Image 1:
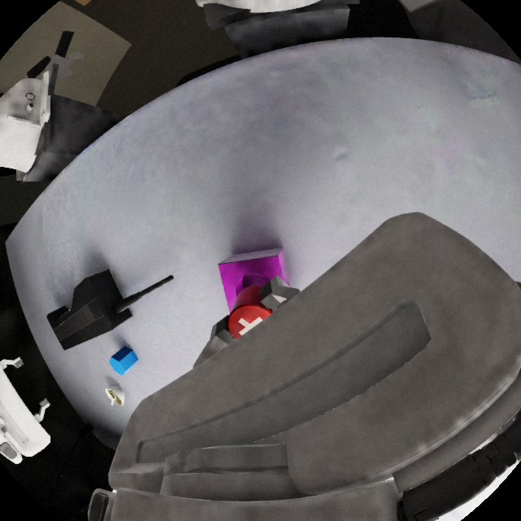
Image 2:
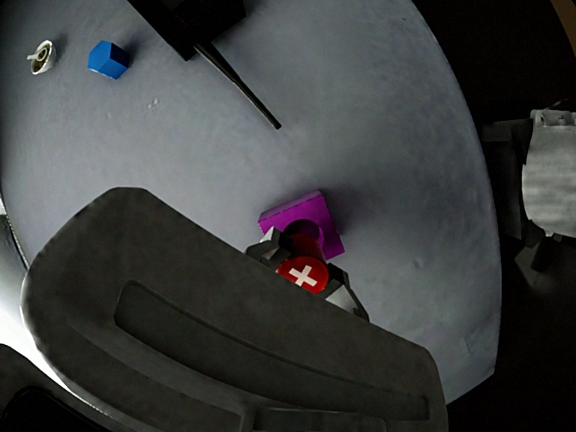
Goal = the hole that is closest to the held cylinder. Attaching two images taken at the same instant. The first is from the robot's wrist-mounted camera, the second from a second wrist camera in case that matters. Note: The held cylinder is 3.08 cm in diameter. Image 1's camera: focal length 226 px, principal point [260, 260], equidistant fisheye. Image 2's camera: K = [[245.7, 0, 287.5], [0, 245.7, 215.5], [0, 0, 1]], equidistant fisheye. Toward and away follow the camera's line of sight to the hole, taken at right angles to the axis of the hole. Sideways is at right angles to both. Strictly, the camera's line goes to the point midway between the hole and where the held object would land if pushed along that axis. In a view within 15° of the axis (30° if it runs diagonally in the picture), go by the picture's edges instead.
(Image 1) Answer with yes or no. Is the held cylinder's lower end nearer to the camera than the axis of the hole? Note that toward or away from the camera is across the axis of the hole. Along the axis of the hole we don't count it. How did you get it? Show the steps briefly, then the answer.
Image 1: leading end at [257, 304], hole at [254, 292]
Image 2: leading end at [299, 253], hole at [302, 239]
Let g be the gap along the axis, d the offset away from image 1's camera, and s the offset to the right in image 1
s ≈ 6.1 mm
In image 1 it looks 6.8 mm out along the axis: 0.43 g + 0.9 d - 0.04 s = 6.8
In image 2 it looks 8.4 mm out along the axis: 0.32 g - 0.5 d + 0.81 s = 8.4
Solving: g = 13.2 mm, d = 1.5 mm
Answer: No

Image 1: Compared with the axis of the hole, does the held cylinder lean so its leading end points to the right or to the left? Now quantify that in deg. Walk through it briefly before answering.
Leading end at [257, 304]
30 mm back along its center line: [252, 326]
If it were straight, that would be at [246, 324]
The difference has a component of 5.8 px to the right
At about 1.63 px/mm, that's 5.8 / 1.63 = 3.6 mm
Its tail end leans asin(3.6 / 30) = 7° that way, so its leading end points to the left
Answer: Left, 7 degrees
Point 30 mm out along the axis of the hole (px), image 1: [244, 308]
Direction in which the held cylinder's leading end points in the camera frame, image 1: [0.09, -0.26, 0.96]
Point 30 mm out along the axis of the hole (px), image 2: [307, 254]
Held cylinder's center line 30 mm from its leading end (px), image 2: [303, 277]
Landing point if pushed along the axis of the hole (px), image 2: [298, 247]
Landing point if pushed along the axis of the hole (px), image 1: [260, 297]
